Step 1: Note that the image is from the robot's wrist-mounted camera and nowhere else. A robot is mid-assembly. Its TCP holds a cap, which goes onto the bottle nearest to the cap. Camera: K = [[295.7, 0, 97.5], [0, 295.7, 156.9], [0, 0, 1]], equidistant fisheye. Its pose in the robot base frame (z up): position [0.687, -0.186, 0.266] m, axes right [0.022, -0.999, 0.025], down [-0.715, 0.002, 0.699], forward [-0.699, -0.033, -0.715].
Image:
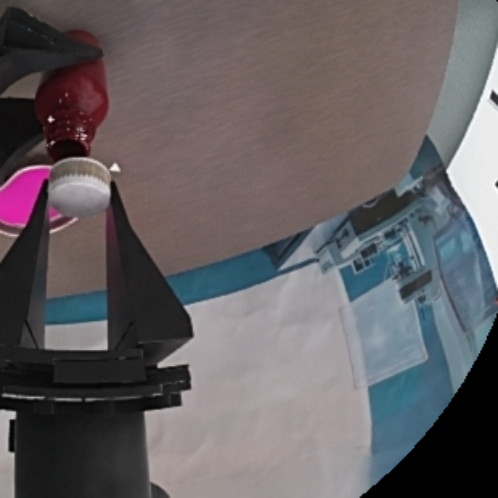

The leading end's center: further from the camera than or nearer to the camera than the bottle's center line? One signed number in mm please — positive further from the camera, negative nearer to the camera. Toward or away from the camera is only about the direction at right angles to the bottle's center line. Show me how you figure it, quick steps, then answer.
Leading end at [79, 177], bottle at [67, 152]
Gap along the axis ≈ 28.5 mm
Pushed straight on, it lands at [80, 139]
Its miss has a component of 13.6 px nearer to the camera
Scale that way ≈ 1.29 px/mm
Offset = 13.6 / 1.29 = 10.5 mm
Answer: -10.5
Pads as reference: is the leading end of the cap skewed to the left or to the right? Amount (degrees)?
1 degree right
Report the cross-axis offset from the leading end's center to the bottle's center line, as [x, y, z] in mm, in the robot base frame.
[-10.0, 7.5, 0.0]
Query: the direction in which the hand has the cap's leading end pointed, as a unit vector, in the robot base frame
[0.05, -0.02, -1.00]
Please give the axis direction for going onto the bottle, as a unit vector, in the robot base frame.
[0.00, 0.00, -1.00]
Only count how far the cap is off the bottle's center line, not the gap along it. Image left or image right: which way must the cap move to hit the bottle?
Image left
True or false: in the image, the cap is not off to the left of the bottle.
True
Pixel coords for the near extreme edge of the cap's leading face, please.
[80, 156]
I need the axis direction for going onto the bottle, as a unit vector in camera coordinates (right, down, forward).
[-0.02, -0.70, 0.71]
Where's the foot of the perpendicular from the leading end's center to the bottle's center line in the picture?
[65, 190]
